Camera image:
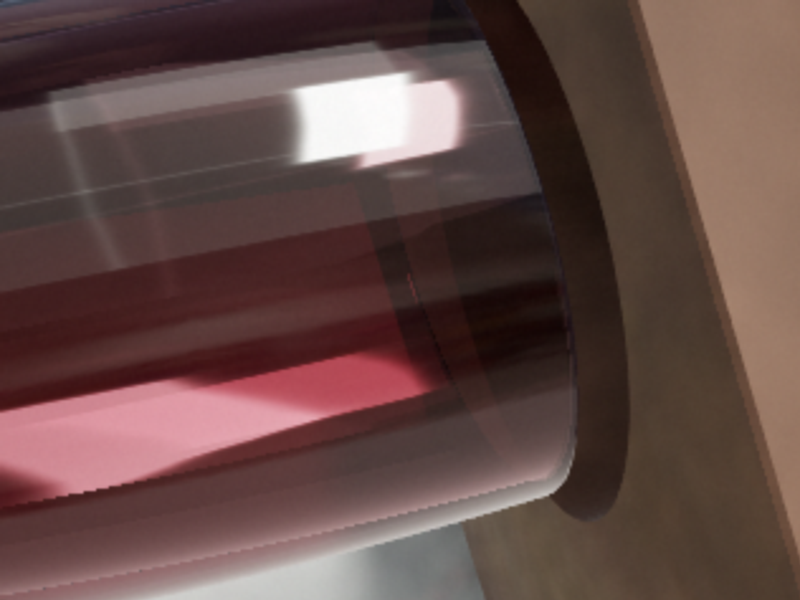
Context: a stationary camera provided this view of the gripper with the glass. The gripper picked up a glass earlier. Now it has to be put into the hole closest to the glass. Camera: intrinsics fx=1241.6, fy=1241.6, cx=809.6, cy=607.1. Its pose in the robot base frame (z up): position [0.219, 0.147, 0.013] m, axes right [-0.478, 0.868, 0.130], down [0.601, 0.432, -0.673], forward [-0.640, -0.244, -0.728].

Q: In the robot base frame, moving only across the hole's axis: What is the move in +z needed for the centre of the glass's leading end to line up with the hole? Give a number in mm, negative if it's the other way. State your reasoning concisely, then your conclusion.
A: Move down in the image ≈ 4.0 mm, along [0.29, 0.47, -0.83]
Move away from the camera ≈ -2.7 mm, along [-0.43, -0.71, -0.55]
z: 4.0 × -0.83 + -2.7 × -0.55 = -1.8 mm
Final answer: -1.8

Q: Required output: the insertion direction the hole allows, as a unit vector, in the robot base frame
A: [-0.86, 0.52, 0.00]

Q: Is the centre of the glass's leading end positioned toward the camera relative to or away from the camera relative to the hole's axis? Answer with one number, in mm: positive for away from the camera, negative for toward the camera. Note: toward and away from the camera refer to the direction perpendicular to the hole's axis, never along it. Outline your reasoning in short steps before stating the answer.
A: Leading end at [466, 242], hole at [517, 262]
Gap along the axis ≈ 6.1 mm
Pushed straight in, it lands at [506, 236]
Its miss has a component of 5.2 px away from the camera
Scale that way ≈ 1.94 px/mm
Offset = 5.2 / 1.94 = 2.7 mm
Final answer: 2.7

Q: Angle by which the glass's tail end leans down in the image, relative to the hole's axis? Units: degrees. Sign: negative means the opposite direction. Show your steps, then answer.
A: Leading end at [466, 242]
50 mm back along its center line: [89, 319]
If it were straight, that would be at [85, 307]
The difference has a component of 12.8 px down in the image
At about 8.35 px/mm, that's 12.8 / 8.35 = 1.5 mm
Its tail end leans asin(1.5 / 50) = 2° that way, so its leading end points up in the image
Final answer: 2

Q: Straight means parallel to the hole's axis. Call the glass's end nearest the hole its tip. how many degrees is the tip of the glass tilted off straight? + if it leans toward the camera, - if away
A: -2°

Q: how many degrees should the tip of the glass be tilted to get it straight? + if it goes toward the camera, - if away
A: +2°

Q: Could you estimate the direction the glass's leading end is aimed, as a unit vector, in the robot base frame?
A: [-0.88, 0.48, 0.01]
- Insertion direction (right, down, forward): [0.86, -0.29, 0.42]
